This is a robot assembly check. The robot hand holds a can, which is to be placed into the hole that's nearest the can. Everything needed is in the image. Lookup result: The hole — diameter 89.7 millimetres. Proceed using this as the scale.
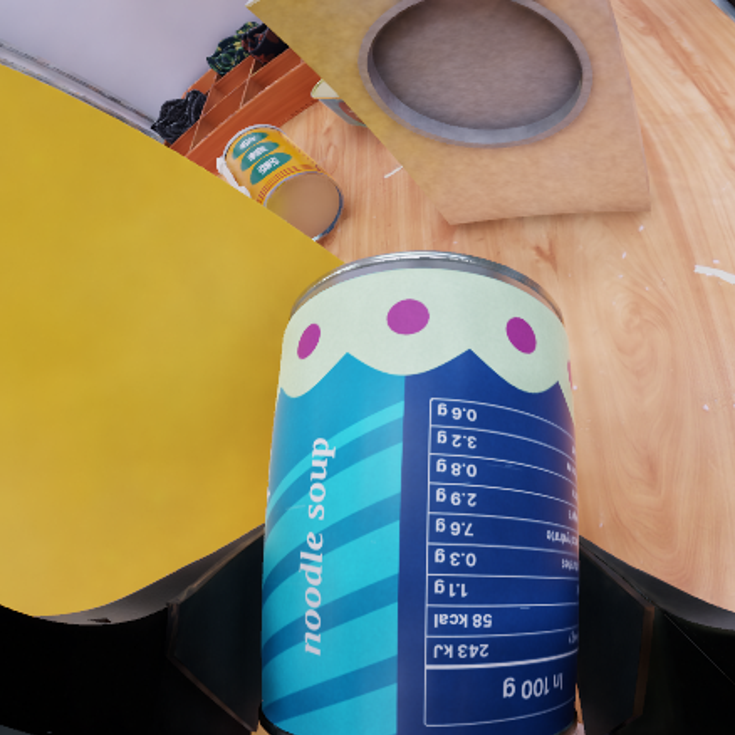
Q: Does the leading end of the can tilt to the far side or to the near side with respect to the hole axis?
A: Far side
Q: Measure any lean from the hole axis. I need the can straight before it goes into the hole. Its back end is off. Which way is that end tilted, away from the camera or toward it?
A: Toward the camera.
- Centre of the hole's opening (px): (473, 76)
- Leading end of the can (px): (426, 335)
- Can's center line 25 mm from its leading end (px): (423, 409)
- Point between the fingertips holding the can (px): (422, 525)
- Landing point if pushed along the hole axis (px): (473, 75)
